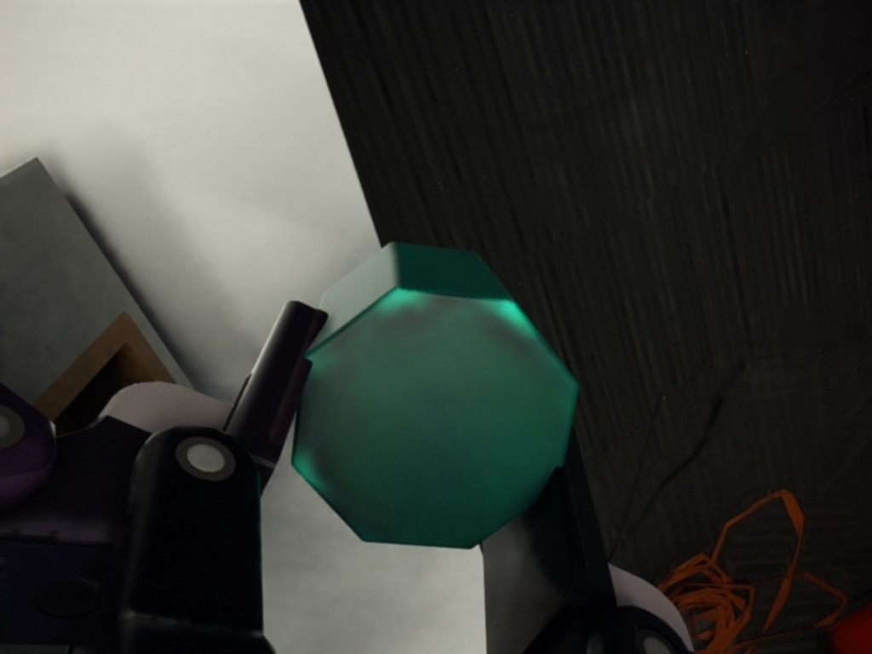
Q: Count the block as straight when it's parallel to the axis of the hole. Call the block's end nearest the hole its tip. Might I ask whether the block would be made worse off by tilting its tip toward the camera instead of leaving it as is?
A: Yes
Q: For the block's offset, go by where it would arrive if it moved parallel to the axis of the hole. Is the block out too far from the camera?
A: Yes
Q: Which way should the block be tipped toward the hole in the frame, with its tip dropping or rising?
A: rising
